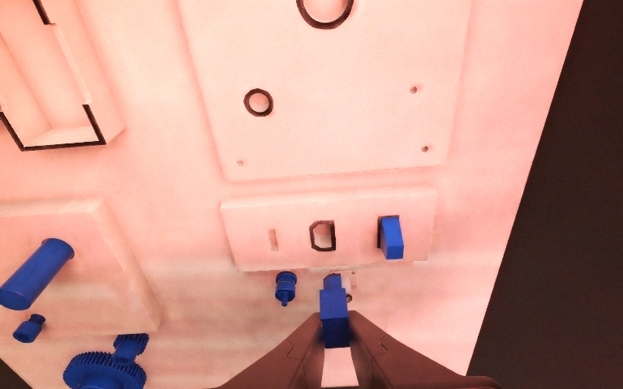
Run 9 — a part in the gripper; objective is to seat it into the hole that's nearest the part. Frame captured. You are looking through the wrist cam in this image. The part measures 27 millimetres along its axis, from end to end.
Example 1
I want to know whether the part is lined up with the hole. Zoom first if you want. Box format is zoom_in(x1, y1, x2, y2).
zoom_in(190, 180, 390, 380)
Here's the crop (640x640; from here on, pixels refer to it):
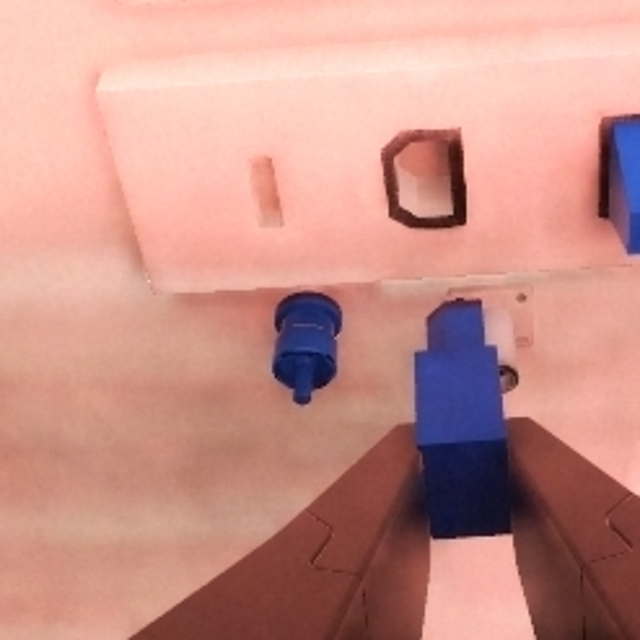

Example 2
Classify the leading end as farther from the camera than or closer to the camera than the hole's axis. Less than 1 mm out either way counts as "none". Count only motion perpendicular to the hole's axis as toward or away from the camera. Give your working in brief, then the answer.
Leading end at (457, 340), hole at (423, 181)
Gap along the axis ≈ 31.2 mm
Pushed straight in, it lands at (447, 206)
Its miss has a component of 25.8 px farther from the camera
Scale that way ≈ 4.19 px/mm
Offset = 25.8 / 4.19 = 6.2 mm
Final answer: farther

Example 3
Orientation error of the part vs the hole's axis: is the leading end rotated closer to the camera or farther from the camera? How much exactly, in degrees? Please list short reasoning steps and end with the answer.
Leading end at (457, 340)
20 mm back along its center line: (464, 448)
If it were straight, that would be at (464, 450)
The difference has a component of 2.1 px closer to the camera
At about 4.39 px/mm, that's 2.1 / 4.39 = 0.5 mm
Its rear end leans asin(0.5 / 20) = 1° that way, so its leading end points farther from the camera
Final answer: 1° farther
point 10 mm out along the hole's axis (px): (425, 220)
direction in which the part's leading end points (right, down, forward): [0.00, -0.54, 0.84]
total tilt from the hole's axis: 1°
